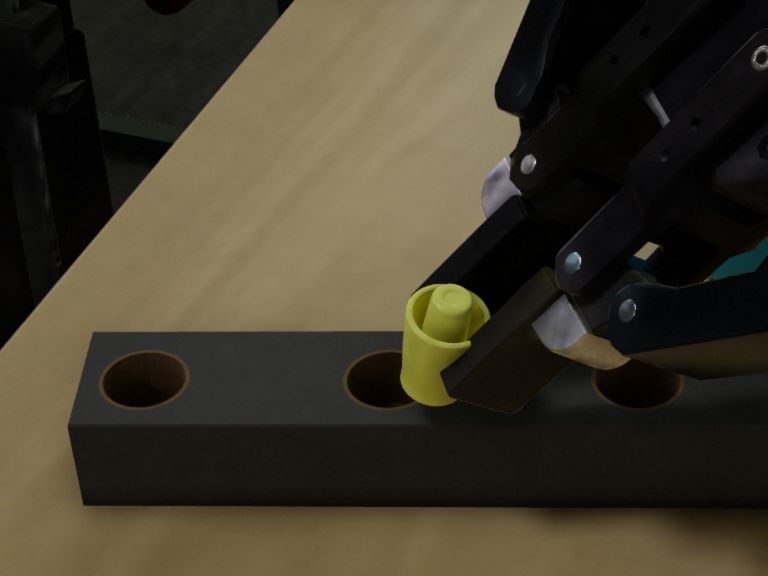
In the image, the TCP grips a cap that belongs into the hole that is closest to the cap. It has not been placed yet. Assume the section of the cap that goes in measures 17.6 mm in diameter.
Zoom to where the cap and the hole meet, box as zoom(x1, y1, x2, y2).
zoom(250, 210, 560, 520)
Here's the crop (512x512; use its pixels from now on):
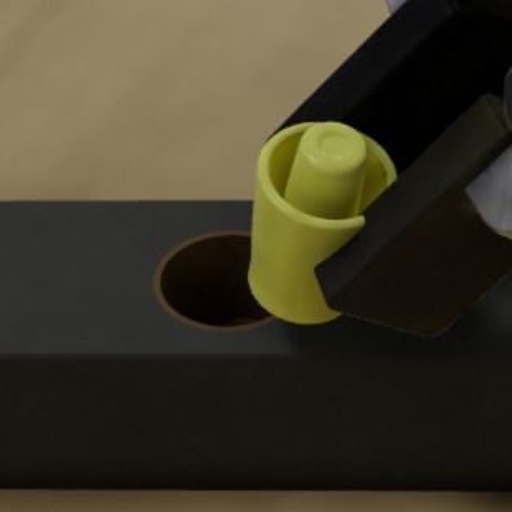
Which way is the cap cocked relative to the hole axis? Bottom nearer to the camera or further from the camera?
Further
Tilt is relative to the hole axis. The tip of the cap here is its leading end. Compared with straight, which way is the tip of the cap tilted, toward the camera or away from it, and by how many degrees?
Away from the camera, 10°
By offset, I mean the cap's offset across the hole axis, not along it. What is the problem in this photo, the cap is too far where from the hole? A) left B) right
B
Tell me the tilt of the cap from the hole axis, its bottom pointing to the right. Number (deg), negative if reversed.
-10
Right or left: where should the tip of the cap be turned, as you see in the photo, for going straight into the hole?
right
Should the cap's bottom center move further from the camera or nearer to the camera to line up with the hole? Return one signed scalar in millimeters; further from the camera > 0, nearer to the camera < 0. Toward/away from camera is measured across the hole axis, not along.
11
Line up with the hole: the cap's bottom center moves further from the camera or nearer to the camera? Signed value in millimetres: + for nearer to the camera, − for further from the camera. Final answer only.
-11
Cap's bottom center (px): [301, 281]
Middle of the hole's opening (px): [229, 279]
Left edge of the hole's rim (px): [160, 282]
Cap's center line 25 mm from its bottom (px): [331, 160]
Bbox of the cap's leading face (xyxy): [248, 239, 355, 324]
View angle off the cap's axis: 40 degrees
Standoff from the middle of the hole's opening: 9 mm
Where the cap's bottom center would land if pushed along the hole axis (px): [303, 330]
